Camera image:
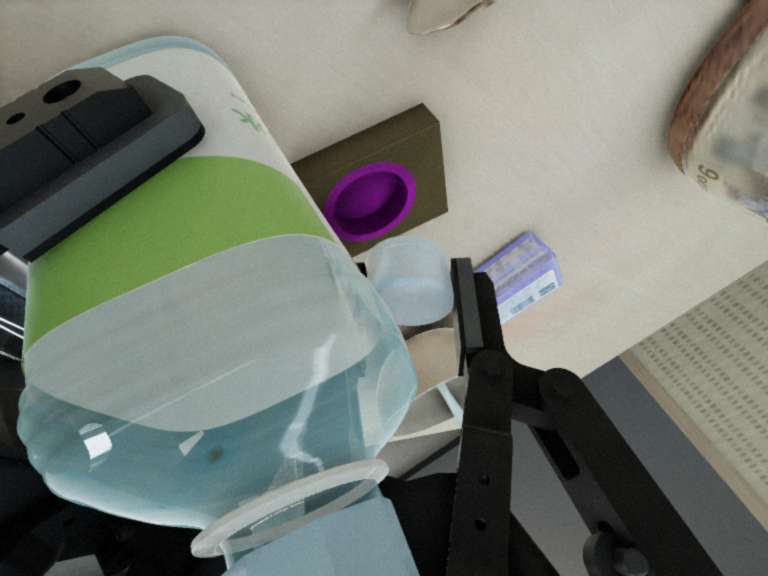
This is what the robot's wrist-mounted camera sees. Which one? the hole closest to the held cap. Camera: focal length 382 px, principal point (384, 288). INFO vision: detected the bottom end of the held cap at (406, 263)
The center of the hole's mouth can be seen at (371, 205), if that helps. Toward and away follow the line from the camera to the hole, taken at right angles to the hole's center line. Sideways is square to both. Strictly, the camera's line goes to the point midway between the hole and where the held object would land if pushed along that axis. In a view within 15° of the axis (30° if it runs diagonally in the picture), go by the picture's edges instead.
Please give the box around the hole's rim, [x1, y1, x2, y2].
[333, 171, 407, 234]
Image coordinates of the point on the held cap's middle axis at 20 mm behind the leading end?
(406, 305)
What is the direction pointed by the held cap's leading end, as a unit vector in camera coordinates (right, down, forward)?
[0.04, -0.81, 0.59]
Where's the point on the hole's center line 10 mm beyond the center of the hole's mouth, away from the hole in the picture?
(380, 219)
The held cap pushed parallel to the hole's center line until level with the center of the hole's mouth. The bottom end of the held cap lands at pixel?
(372, 204)
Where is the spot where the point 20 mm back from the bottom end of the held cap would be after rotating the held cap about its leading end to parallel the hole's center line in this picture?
(429, 302)
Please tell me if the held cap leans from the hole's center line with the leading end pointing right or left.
Right
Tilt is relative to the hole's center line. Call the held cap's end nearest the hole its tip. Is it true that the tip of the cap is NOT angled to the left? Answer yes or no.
yes
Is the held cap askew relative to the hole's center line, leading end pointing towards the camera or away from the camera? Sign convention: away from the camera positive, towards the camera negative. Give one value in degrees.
+10
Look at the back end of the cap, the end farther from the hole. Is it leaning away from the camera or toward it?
Toward it
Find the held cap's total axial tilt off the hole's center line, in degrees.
25°
